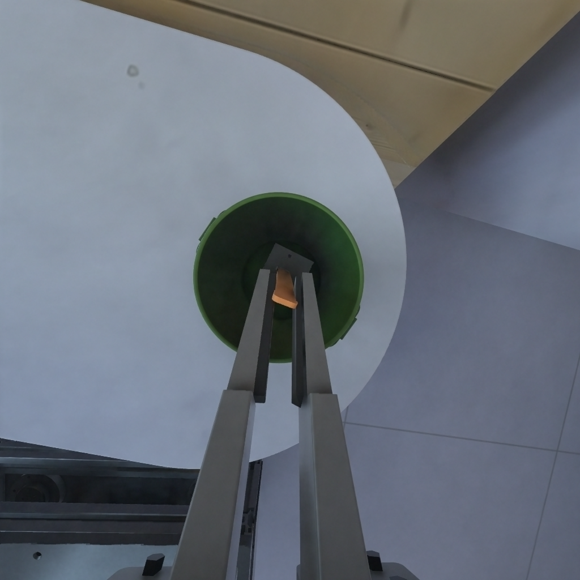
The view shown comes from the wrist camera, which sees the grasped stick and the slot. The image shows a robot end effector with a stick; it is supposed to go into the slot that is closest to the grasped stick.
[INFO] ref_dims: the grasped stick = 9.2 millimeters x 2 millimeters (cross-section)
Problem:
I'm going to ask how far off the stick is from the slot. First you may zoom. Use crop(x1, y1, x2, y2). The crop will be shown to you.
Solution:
crop(230, 210, 330, 310)
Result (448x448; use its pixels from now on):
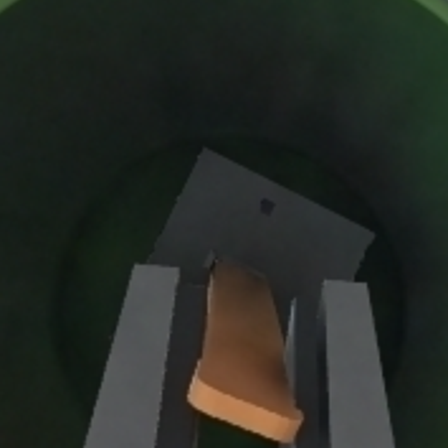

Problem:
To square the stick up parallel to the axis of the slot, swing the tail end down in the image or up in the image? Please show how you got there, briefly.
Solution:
Bottom at (240, 275)
50 mm back along its center line: (243, 344)
If it were straight, that would be at (243, 248)
The difference has a component of 95.8 px down in the image
At about 9.51 px/mm, that's 95.8 / 9.51 = 10.1 mm
Its tail end leans asin(10.1 / 50) = 12° that way, so its bottom points up in the image
Final answer: up

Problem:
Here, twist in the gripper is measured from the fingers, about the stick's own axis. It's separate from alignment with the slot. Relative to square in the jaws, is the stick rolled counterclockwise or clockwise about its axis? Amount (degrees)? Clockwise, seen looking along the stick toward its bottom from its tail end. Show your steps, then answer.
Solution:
Across its bottom, its midline runs from (215, 264) to (264, 285)
Square in the fingers, that would run from (213, 272) to (266, 277)
So it's rolled about 18° clockwise
Final answer: clockwise, 18 degrees
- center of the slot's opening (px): (235, 270)
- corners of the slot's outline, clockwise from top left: (211, 248), (267, 275), (258, 293), (202, 265)
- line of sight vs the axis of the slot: 3 degrees

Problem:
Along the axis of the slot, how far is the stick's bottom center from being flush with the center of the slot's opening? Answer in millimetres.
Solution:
Unclear when looking along the axis: roughly 0 to 8 mm. A side view would help.
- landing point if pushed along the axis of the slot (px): (240, 275)
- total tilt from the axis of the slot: 12 degrees
